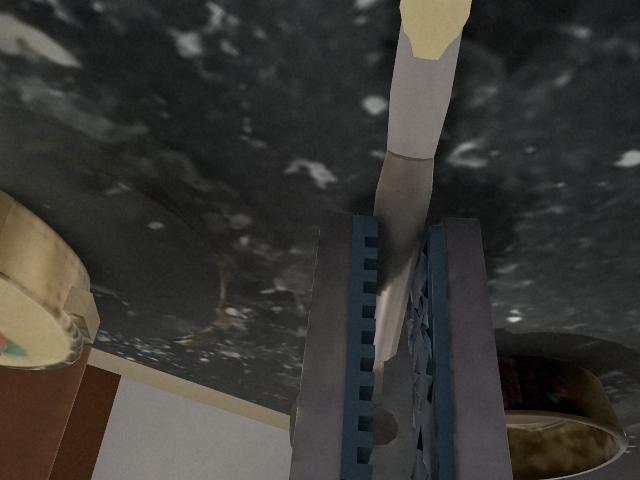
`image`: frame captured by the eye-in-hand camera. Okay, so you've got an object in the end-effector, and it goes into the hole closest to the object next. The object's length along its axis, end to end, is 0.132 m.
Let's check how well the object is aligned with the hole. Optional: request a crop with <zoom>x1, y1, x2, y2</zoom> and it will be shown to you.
<zoom>270, 300, 450, 480</zoom>
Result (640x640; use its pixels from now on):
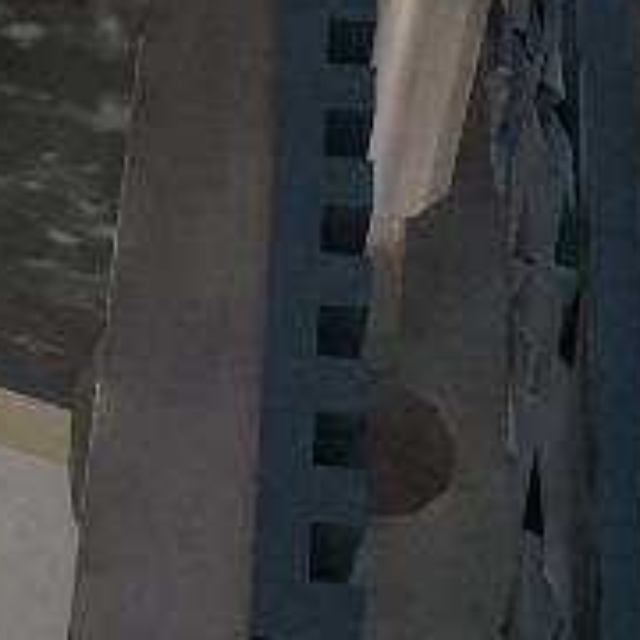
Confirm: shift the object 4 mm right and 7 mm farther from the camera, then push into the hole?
No. That move goes the wrong way. Swing the object's back end 2° right and 4° closer to the camera, pivoting on its leading end. Move the object 4 mm right and 7 mm closer to the camera. Then push it straight in.
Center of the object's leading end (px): (357, 320)
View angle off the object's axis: 26°
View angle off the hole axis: 19°
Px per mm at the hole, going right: 14.3
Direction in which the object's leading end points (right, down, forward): [-0.01, 0.64, 0.76]
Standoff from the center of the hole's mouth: 4 mm
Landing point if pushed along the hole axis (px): (353, 338)
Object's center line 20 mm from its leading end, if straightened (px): (385, 206)
